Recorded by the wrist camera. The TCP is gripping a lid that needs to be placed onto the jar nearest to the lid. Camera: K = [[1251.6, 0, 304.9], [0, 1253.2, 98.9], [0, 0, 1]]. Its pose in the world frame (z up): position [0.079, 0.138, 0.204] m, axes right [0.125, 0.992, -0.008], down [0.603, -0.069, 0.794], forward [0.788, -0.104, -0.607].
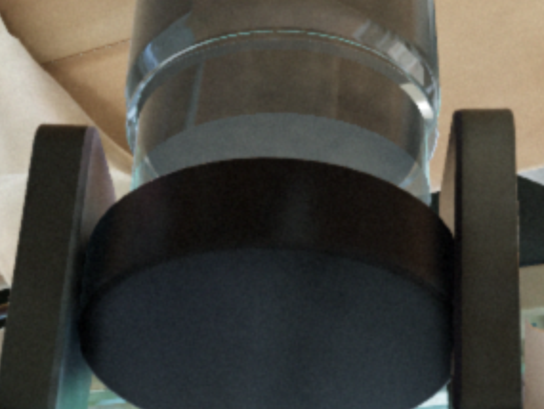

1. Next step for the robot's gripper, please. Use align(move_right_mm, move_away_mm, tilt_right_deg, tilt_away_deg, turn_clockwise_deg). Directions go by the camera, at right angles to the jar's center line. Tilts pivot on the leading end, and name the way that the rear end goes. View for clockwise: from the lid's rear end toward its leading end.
align(0.5, -2.4, 0, 3, 0)

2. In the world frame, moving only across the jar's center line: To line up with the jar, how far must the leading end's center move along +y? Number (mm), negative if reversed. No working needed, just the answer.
0.9

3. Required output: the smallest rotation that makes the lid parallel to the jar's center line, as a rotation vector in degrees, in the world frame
[0, 3, 0]

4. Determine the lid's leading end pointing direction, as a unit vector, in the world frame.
[0.06, 0.00, -1.00]

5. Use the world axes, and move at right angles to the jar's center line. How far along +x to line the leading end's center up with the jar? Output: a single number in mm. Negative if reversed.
-2.2

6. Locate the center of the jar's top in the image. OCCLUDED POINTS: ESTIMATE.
(280, 202)

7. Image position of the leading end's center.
(274, 270)

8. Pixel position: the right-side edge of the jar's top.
(430, 206)

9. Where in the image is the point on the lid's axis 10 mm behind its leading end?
(271, 346)

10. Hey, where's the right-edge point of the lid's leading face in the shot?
(460, 275)

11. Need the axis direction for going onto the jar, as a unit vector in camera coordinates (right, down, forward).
[0.01, -0.79, 0.61]

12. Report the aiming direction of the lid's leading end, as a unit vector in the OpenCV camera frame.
[0.01, -0.76, 0.65]

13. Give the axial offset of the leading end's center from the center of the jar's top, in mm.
7.8

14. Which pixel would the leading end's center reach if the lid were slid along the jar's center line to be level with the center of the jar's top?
(275, 213)

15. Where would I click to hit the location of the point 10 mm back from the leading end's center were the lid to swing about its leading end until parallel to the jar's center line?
(272, 349)

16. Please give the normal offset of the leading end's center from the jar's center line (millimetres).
2.4
